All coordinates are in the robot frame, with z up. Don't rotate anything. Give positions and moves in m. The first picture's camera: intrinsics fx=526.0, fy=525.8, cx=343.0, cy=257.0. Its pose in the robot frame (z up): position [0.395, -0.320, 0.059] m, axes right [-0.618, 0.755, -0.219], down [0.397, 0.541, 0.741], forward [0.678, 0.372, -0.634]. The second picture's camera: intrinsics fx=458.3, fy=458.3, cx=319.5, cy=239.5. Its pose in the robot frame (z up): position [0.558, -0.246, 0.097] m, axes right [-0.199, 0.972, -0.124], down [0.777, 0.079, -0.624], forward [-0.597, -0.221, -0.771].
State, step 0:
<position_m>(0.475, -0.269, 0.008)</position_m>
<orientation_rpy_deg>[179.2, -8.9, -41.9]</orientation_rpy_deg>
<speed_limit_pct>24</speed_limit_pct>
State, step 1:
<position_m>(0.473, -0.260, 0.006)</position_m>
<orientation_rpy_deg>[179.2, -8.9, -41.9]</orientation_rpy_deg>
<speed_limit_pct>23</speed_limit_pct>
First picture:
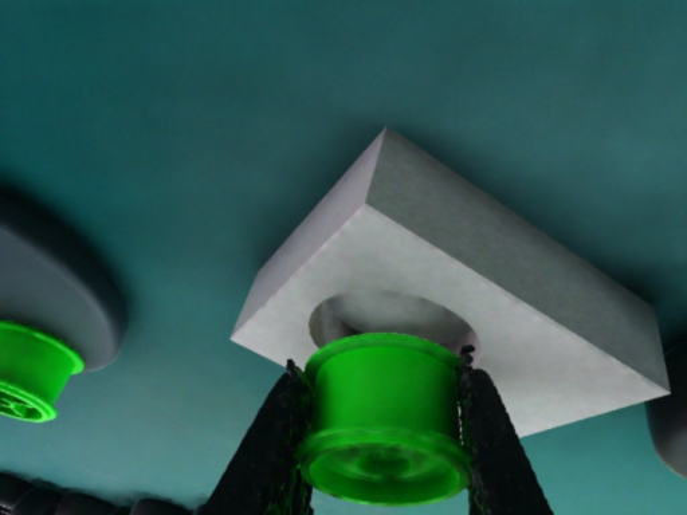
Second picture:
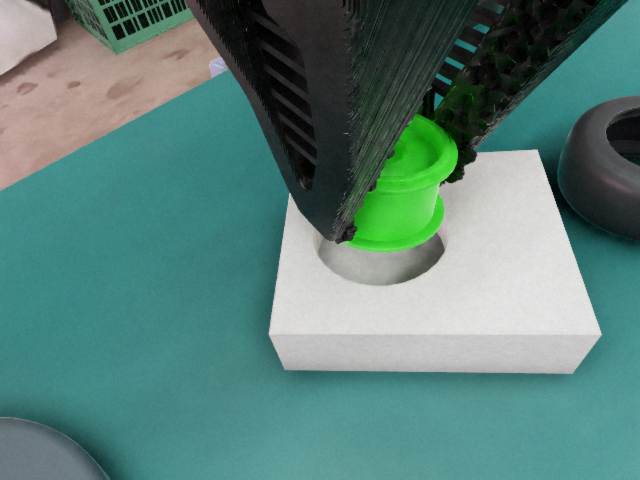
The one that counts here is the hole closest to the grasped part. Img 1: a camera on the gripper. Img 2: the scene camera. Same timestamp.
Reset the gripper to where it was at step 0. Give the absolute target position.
(0.475, -0.269, 0.008)
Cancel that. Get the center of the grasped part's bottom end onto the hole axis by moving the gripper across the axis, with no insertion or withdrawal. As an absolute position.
(0.473, -0.260, 0.006)
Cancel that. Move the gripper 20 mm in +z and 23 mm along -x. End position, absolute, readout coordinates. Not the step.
(0.450, -0.260, 0.026)
